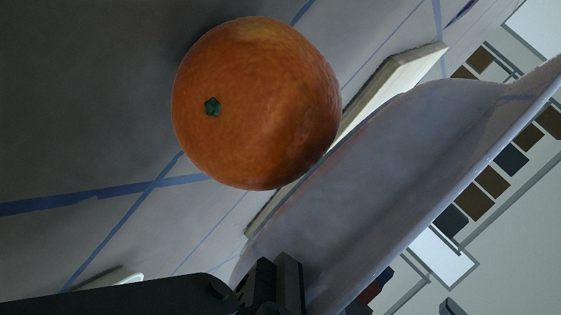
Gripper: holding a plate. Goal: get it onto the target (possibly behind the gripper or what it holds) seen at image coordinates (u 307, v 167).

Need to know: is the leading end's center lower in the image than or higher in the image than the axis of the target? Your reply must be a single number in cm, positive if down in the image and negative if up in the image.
-0.18
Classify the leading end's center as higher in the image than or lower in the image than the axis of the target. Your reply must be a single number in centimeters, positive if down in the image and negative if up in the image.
-0.18
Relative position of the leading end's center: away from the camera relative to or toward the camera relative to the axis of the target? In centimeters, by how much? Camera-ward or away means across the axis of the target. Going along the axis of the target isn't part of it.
Can't tell exactly from this view: probably between 0.30 cm toward and 1.10 cm away. A closer look or another angle would help.
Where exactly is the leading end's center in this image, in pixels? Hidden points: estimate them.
(323, 177)
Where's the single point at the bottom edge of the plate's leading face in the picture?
(242, 258)
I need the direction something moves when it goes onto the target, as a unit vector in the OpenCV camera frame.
[-0.69, -0.70, 0.19]
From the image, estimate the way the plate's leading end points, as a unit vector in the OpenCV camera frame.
[-0.69, -0.70, 0.18]
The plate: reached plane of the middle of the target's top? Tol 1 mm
No
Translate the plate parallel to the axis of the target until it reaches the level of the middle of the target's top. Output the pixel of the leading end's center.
(310, 164)
